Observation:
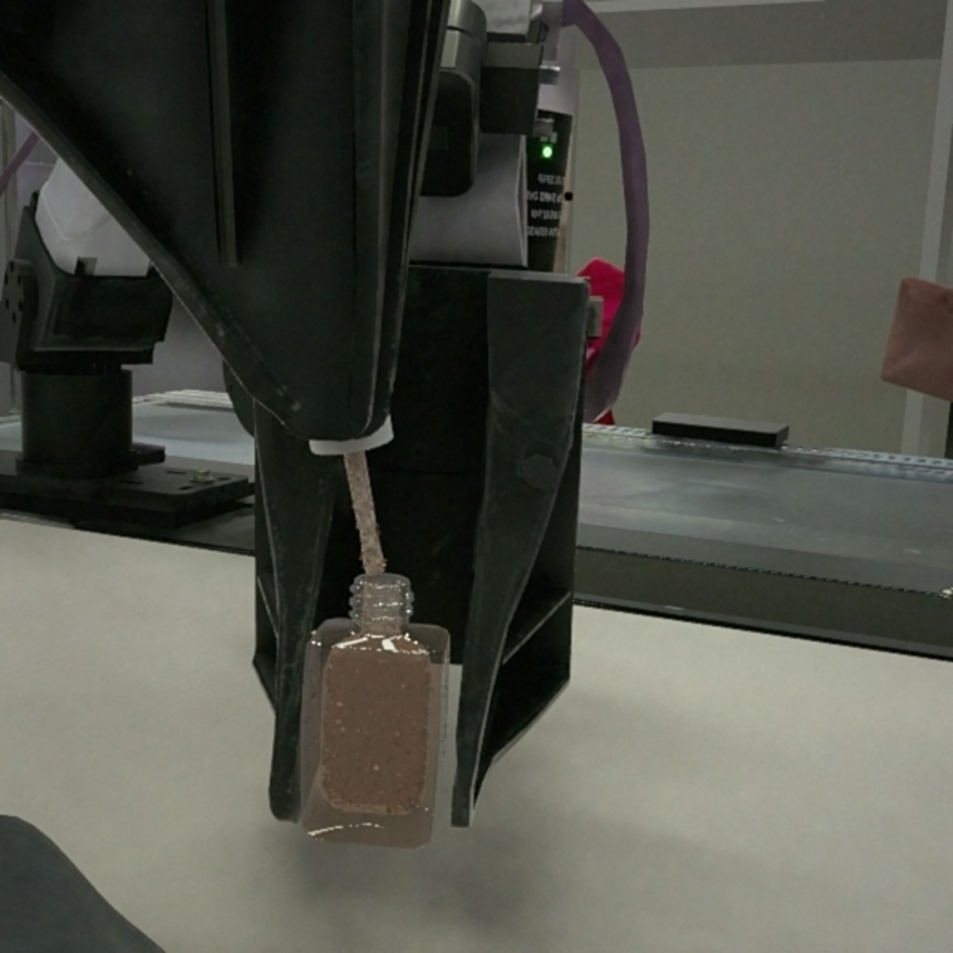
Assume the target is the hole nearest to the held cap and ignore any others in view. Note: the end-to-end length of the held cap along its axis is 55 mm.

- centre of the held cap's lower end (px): (377, 574)
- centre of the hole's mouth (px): (382, 580)
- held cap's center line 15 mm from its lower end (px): (363, 497)
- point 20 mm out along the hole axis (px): (384, 475)
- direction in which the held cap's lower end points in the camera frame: [0.14, 0.96, 0.25]
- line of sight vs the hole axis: 74°
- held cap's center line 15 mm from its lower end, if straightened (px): (379, 494)
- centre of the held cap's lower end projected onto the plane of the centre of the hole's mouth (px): (377, 587)
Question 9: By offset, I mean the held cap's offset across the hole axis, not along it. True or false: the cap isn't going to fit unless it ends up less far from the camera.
False
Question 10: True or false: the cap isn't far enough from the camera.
True
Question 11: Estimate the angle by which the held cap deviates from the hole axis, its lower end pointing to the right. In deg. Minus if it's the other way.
+11
